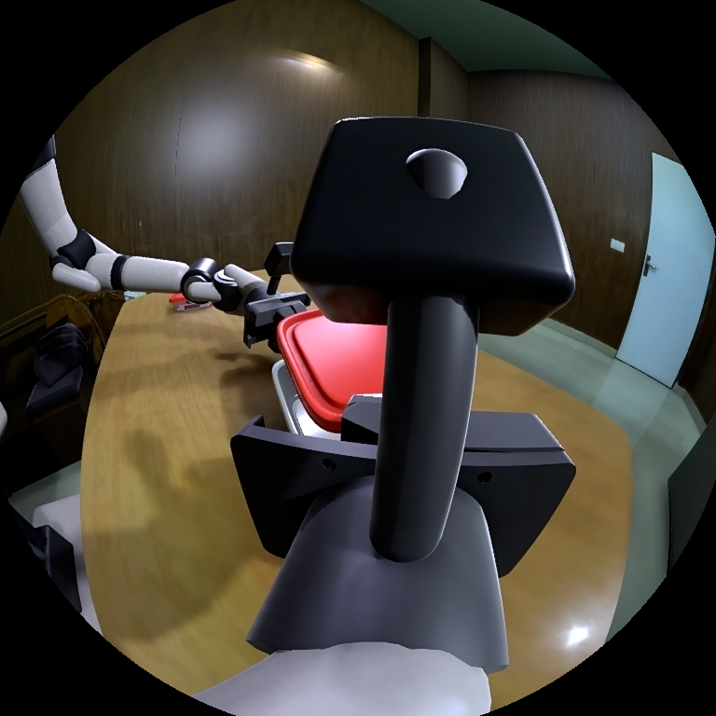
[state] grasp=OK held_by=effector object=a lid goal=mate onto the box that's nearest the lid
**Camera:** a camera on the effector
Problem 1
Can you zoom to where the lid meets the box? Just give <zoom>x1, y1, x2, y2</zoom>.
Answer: <zoom>200, 230, 490, 520</zoom>
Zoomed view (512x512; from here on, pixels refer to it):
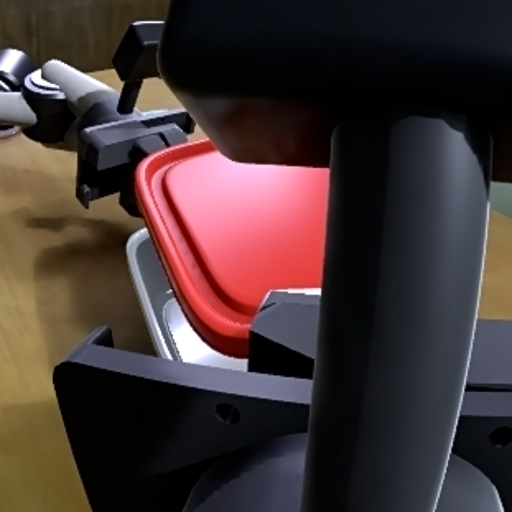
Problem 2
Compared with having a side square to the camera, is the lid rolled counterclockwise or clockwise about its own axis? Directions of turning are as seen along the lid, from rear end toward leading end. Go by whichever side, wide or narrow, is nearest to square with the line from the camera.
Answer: counterclockwise
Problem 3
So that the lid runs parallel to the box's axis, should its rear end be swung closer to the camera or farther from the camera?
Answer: farther
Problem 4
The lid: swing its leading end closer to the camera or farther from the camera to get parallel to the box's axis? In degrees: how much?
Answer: 9° closer
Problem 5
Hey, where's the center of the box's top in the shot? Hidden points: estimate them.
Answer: [249, 277]
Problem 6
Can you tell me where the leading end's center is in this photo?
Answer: [274, 211]
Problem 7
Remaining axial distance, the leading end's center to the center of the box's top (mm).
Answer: 40.2 mm
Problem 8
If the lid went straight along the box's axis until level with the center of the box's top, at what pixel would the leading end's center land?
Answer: [269, 278]
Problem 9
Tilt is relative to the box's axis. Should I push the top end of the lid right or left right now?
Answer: Right
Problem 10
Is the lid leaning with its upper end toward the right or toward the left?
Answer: Its upper end is leaning toward the left.
